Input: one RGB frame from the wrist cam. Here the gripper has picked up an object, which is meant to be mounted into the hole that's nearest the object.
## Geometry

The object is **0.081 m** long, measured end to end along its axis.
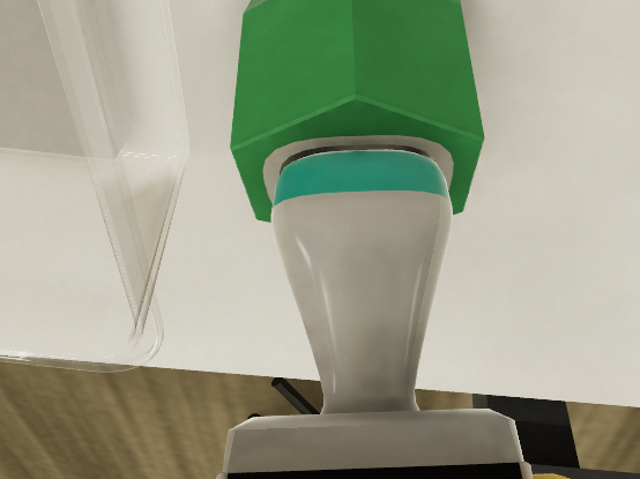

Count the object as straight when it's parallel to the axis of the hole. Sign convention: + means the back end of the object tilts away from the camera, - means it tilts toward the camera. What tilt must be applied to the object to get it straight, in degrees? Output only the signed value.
-8

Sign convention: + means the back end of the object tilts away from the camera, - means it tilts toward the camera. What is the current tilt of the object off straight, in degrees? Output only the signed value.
+8

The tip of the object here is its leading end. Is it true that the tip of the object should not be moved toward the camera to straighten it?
Yes

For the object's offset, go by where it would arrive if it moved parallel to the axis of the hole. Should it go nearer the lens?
No

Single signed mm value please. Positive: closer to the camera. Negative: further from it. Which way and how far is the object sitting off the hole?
12.4
